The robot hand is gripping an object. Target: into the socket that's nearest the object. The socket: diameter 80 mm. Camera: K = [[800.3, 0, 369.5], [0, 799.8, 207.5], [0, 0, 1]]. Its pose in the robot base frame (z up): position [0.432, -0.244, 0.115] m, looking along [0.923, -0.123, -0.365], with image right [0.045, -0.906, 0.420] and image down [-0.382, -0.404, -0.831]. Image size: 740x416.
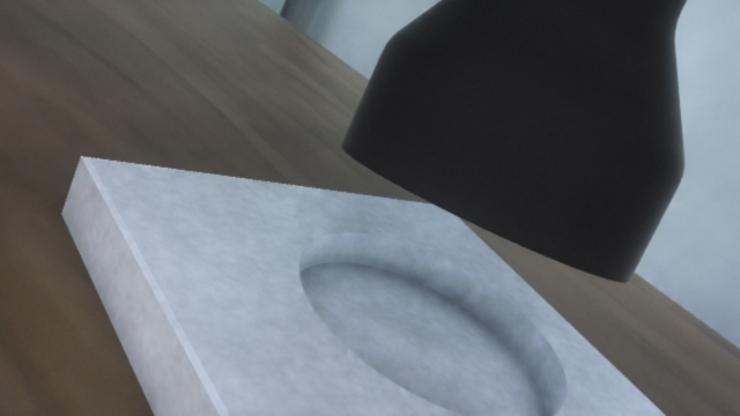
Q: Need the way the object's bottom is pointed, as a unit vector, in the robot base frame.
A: [-0.23, -0.01, -0.97]
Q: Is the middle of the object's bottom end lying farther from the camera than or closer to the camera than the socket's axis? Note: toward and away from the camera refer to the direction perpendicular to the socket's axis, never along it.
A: Closer
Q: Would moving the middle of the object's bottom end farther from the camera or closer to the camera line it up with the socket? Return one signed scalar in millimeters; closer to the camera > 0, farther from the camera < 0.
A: -1.6
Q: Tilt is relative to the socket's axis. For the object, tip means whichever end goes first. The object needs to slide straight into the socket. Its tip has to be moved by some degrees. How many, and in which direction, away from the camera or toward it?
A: 13 degrees, away from the camera.
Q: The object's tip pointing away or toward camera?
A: toward
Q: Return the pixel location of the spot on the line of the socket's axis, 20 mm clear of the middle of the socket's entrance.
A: (469, 257)
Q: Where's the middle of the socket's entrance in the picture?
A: (435, 316)
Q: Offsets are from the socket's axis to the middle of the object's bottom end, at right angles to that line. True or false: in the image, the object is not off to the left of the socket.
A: False
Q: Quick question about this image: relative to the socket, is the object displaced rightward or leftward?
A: It's displaced leftward.
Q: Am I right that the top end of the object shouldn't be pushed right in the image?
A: No
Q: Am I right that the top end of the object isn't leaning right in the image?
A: Yes
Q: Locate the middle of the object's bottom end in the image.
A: (481, 210)
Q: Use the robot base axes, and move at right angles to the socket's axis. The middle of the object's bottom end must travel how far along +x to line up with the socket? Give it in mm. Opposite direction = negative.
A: 0.7
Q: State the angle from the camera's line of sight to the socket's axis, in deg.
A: 64°
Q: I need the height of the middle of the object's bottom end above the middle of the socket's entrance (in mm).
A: 33.4 mm
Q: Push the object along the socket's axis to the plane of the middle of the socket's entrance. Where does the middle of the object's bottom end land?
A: (423, 312)
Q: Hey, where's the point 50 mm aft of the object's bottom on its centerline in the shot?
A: (569, 27)
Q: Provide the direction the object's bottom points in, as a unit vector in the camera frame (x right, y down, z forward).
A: [-0.41, 0.90, 0.14]
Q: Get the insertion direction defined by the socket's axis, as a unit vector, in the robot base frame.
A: [0.00, 0.00, -1.00]
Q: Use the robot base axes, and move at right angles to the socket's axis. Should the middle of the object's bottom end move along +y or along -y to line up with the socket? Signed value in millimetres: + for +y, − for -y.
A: -3.6
